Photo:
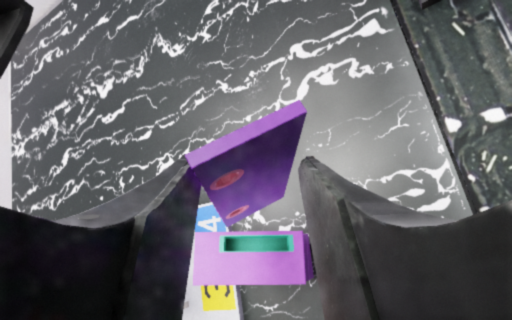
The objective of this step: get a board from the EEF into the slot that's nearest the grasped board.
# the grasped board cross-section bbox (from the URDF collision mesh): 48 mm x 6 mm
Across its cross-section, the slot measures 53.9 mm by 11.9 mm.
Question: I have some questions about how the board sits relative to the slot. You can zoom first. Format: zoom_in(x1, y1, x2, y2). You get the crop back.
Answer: zoom_in(150, 60, 350, 260)
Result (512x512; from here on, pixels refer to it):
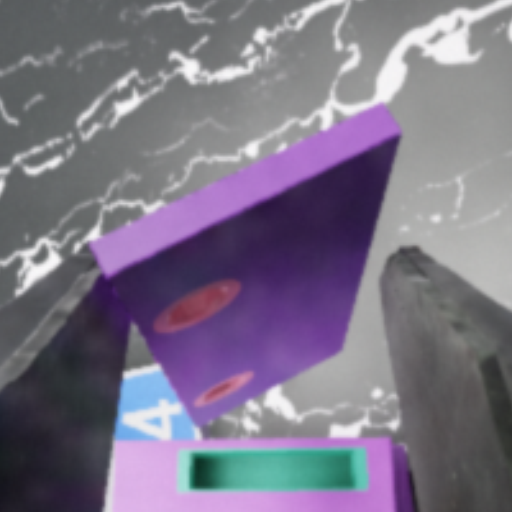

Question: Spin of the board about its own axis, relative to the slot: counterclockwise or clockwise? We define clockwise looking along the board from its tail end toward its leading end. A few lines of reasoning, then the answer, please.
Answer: Across its leading end, its midline runs from (191, 419) to (337, 342)
Matched to the slot, that would run from (183, 381) to (348, 379)
So it's rolled about 28° counterclockwise
Answer: Counterclockwise

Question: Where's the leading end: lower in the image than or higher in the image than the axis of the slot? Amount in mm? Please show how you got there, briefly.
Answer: Leading end at (265, 380), slot at (272, 469)
Gap along the axis ≈ 38.5 mm
Pushed straight in, it lands at (267, 404)
Its miss has a component of 64.8 px up in the image
Scale that way ≈ 3.07 px/mm
Offset = 64.8 / 3.07 = 21.1 mm
Answer: 21.1 mm higher

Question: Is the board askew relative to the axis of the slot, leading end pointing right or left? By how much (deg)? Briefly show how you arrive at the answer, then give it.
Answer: Leading end at (265, 380)
50 mm back along its center line: (262, 334)
If it were straight, that would be at (262, 335)
The difference has a component of 0.7 px left
At about 4.27 px/mm, that's 0.7 / 4.27 = 0.2 mm
Its tail end leans asin(0.2 / 50) = 0° that way
Answer: 0°

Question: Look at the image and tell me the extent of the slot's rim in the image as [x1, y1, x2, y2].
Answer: [189, 450, 356, 489]

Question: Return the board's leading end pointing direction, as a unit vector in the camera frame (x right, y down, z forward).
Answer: [0.01, 0.36, 0.93]

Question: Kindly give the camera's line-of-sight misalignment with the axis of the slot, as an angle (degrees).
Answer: 6
